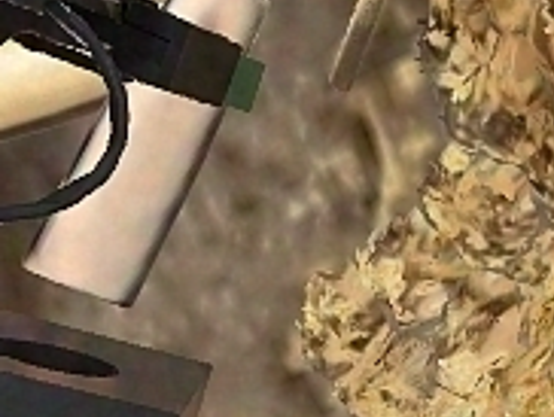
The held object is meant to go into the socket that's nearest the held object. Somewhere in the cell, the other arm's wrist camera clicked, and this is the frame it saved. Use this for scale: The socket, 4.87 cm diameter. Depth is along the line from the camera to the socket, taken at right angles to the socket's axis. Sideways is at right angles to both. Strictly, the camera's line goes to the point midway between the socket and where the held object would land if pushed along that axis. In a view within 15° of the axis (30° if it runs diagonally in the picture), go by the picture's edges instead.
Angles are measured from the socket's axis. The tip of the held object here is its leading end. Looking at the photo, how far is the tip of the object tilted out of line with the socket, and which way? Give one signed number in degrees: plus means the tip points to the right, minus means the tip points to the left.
-9°

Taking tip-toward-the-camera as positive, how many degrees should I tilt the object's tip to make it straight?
-7 degrees
